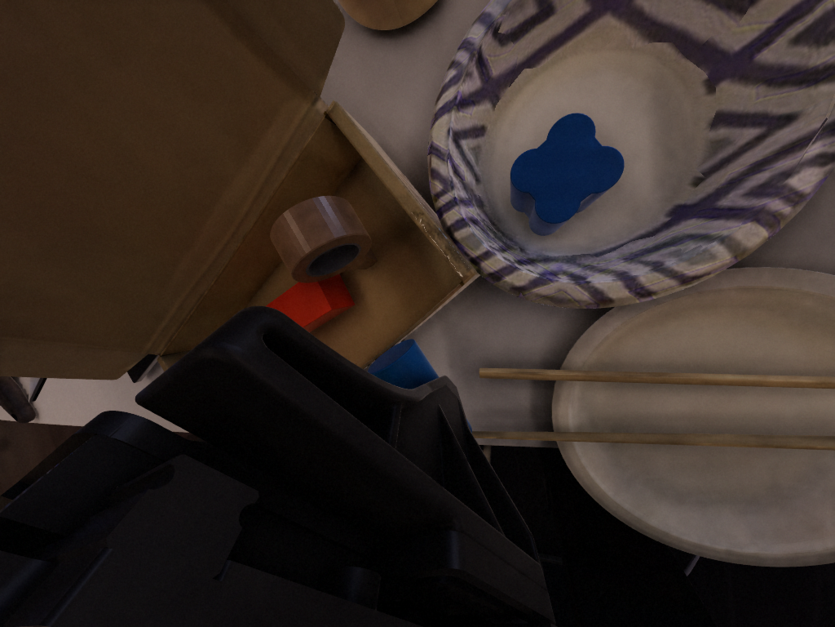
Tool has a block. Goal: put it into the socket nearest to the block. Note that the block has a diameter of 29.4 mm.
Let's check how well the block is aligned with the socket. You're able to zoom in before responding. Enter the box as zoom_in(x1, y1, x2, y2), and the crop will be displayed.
zoom_in(190, 160, 470, 440)
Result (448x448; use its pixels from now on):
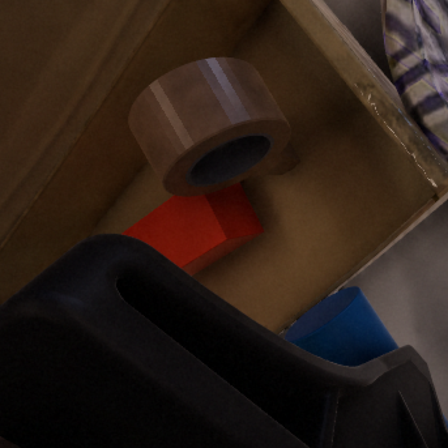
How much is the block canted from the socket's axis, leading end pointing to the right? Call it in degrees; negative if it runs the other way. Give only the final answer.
-4
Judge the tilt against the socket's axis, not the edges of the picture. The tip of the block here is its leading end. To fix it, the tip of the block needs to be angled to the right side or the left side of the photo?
It needs to be angled to the right side.
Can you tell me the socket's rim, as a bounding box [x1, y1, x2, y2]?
[189, 135, 270, 184]
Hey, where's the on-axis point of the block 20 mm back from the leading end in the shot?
[354, 360]
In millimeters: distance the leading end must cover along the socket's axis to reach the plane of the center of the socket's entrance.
61 mm
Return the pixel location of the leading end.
[321, 312]
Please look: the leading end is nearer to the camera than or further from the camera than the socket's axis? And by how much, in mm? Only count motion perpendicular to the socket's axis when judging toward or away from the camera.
Nearer, 9 mm
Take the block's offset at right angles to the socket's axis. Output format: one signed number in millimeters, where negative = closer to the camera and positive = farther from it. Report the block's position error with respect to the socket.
-9
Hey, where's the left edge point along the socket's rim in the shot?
[191, 181]
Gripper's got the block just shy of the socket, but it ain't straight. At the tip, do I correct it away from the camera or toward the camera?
Away
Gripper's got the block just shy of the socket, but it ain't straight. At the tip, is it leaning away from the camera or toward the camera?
Toward
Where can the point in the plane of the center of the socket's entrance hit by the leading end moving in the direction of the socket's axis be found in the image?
[228, 151]
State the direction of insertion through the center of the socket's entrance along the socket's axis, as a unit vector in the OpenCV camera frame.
[-0.51, -0.86, 0.04]
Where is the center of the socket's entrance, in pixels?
[231, 161]
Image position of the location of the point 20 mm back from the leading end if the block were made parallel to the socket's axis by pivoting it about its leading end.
[352, 365]
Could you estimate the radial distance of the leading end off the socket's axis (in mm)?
9 mm
